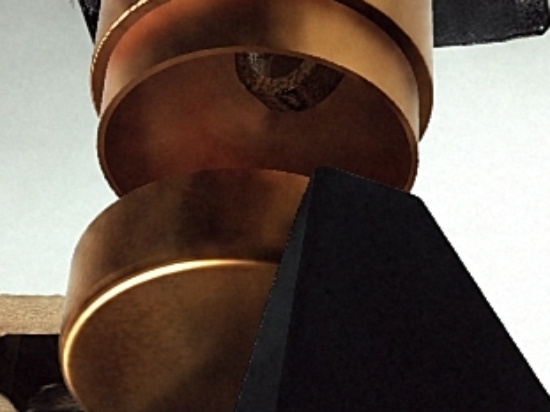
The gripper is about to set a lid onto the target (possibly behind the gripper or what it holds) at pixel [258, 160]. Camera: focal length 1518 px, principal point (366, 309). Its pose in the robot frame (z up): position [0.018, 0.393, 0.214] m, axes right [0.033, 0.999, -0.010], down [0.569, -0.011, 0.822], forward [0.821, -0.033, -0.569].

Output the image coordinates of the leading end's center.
(249, 289)

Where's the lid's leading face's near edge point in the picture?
(257, 166)

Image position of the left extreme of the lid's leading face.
(70, 278)

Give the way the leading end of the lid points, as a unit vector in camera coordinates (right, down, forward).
[0.00, -0.78, 0.62]

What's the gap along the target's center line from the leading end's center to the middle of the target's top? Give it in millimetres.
10.2 mm

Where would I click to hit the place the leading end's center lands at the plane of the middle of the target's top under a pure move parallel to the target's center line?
(254, 204)

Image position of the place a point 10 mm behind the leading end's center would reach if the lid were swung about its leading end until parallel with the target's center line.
(243, 379)

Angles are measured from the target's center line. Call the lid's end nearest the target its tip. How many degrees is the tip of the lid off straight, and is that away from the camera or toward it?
4°, away from the camera

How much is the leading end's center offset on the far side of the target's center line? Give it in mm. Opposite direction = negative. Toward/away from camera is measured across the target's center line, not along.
6.6

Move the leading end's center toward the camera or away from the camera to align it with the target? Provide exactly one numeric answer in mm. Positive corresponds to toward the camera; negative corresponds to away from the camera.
6.6

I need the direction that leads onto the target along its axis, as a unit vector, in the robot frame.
[0.00, 0.00, -1.00]

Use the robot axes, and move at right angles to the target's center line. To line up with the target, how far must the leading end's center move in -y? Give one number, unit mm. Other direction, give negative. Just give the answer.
-1.0

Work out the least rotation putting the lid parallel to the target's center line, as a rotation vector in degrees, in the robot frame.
[1, 4, 0]

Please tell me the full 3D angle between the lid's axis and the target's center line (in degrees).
4°
